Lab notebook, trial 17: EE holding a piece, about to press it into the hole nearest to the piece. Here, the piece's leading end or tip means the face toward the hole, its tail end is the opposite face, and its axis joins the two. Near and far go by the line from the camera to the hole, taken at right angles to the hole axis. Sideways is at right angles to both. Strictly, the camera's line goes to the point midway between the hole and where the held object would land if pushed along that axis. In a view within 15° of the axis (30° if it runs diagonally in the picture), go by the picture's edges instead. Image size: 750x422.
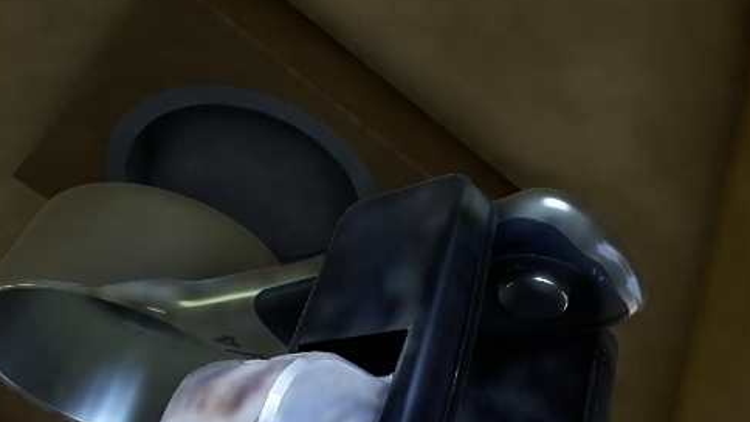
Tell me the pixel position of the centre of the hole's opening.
x=242, y=202
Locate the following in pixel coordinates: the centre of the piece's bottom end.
x=168, y=264
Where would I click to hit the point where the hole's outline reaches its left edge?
x=128, y=150
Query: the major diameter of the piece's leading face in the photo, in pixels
266
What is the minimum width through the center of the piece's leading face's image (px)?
134
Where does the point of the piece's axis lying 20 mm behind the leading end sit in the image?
x=127, y=352
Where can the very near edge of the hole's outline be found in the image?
x=283, y=120
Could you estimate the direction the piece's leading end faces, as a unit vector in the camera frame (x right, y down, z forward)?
[0.20, -0.69, 0.70]
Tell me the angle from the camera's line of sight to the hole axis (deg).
47.6
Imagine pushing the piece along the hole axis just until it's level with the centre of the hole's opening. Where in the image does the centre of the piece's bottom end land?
x=212, y=176
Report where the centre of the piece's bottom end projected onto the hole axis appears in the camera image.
x=202, y=291
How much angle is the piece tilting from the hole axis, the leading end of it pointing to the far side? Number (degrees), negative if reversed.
-7.5
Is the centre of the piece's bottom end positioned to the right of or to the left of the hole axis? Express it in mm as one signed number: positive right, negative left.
-8.6
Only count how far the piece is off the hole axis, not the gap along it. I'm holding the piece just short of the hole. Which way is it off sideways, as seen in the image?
Left.
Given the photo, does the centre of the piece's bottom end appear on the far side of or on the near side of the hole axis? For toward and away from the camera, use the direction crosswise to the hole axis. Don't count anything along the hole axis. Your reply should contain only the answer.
near side
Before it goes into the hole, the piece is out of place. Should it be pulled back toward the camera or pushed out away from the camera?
Pushed out
